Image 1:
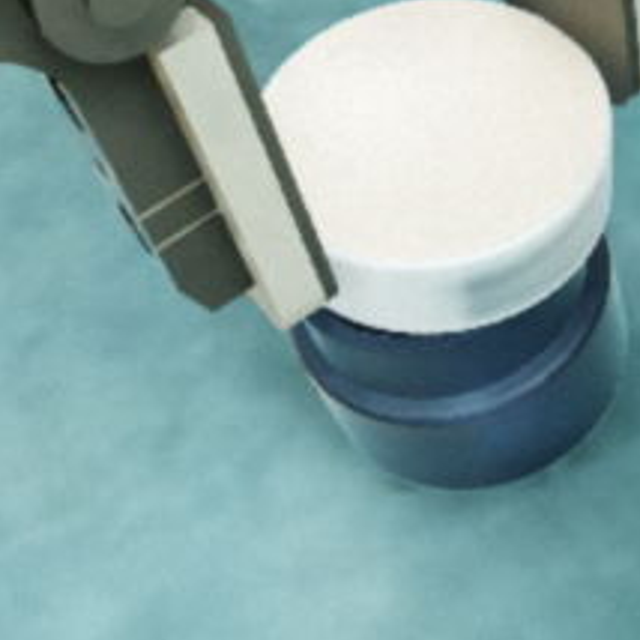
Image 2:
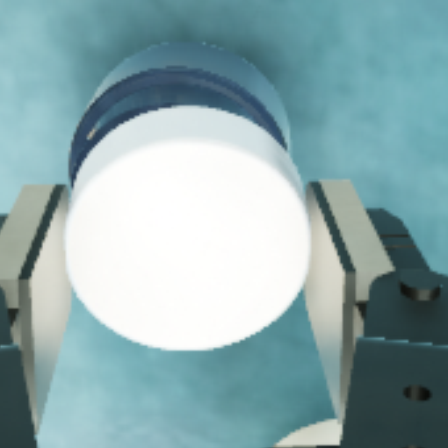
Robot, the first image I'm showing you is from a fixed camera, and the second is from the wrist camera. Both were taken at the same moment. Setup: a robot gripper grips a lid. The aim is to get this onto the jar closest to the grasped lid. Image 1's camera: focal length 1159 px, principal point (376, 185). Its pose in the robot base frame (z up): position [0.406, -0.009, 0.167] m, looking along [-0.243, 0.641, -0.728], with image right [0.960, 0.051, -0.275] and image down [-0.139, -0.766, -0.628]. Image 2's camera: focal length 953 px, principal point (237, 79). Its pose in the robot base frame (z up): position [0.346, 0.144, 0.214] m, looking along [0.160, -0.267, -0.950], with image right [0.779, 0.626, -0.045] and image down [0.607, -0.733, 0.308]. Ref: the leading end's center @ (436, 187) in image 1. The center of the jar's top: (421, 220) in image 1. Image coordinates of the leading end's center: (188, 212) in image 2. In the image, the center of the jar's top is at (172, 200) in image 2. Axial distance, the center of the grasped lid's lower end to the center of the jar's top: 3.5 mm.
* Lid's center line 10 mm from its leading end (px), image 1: (426, 130)
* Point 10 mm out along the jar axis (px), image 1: (399, 167)
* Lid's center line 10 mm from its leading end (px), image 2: (188, 244)
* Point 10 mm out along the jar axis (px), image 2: (165, 226)
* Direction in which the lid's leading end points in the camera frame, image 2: [-0.05, -0.39, 0.92]
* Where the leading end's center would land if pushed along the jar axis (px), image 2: (190, 203)
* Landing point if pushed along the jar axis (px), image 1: (443, 206)

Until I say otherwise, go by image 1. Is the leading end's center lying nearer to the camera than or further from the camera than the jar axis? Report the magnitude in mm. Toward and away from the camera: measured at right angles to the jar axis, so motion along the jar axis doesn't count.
0.8 mm further

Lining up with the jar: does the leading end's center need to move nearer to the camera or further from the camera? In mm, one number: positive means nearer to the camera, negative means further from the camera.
0.8

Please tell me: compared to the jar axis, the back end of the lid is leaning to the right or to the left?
Right

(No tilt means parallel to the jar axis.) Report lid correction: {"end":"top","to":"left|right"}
{"end":"top","to":"left"}

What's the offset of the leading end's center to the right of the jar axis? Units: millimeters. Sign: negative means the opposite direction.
3.1

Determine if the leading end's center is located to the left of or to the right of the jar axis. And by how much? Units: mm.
3.1 mm right

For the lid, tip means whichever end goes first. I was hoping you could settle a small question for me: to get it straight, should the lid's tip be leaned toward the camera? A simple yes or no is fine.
Yes

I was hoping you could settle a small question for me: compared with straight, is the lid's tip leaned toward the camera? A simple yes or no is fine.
No
